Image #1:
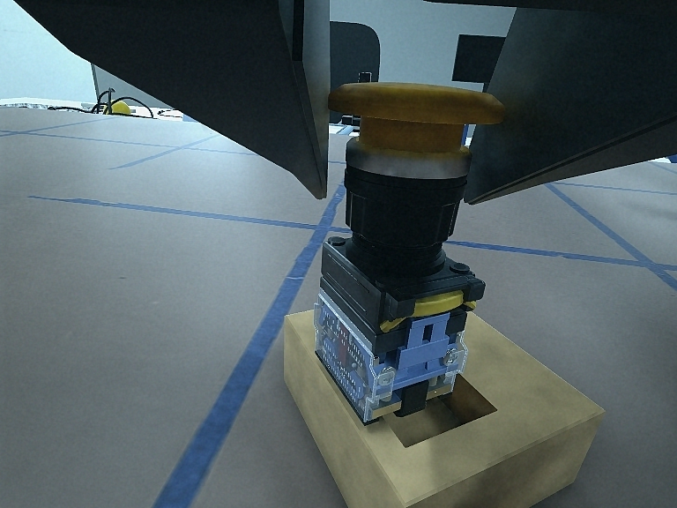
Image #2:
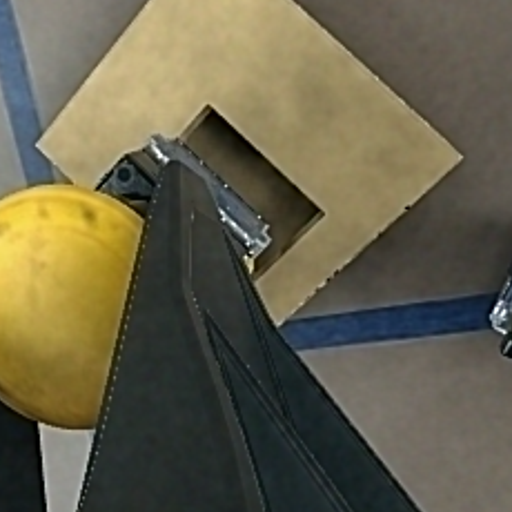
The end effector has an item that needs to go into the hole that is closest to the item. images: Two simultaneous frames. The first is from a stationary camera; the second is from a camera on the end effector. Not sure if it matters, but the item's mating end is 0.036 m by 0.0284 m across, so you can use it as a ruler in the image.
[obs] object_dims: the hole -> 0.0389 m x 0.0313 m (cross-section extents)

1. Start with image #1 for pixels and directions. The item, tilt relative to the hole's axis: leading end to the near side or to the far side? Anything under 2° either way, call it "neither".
neither
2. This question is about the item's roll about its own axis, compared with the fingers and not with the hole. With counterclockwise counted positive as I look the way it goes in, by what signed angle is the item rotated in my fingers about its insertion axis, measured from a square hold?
25°
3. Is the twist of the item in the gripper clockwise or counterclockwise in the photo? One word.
counterclockwise
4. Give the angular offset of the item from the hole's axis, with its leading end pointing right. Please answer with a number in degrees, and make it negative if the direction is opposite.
0
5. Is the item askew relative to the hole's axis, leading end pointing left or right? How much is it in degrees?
0°
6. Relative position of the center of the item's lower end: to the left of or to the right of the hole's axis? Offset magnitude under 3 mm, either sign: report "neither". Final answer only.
Left
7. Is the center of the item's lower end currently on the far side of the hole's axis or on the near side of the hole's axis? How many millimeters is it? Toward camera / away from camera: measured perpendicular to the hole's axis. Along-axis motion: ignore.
Near side, 2.8 mm
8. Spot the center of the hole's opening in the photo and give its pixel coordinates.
(411, 379)
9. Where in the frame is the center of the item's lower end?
(379, 373)
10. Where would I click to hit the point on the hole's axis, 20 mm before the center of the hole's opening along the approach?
(421, 324)
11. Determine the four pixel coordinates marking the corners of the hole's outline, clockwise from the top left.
(336, 353), (415, 332), (498, 410), (405, 448)
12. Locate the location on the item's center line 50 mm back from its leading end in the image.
(399, 212)
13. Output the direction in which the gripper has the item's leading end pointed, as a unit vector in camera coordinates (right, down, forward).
[-0.06, 0.91, 0.40]
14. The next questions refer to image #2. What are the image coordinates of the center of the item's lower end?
(184, 220)
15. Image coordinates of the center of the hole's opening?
(222, 203)
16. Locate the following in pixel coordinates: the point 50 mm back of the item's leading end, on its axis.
(117, 269)
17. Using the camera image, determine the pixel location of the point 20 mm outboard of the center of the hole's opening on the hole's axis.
(205, 220)
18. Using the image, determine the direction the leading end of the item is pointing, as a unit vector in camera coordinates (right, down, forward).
[0.31, -0.19, 0.93]
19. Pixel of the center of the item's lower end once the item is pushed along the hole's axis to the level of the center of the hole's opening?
(187, 218)
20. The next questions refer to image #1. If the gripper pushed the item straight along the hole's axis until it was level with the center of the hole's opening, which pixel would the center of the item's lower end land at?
(378, 379)
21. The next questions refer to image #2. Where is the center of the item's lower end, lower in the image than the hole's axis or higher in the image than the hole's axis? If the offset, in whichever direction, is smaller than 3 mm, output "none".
Lower
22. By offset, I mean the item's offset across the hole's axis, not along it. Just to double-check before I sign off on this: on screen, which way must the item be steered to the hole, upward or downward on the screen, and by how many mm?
Upward, 4.4 mm
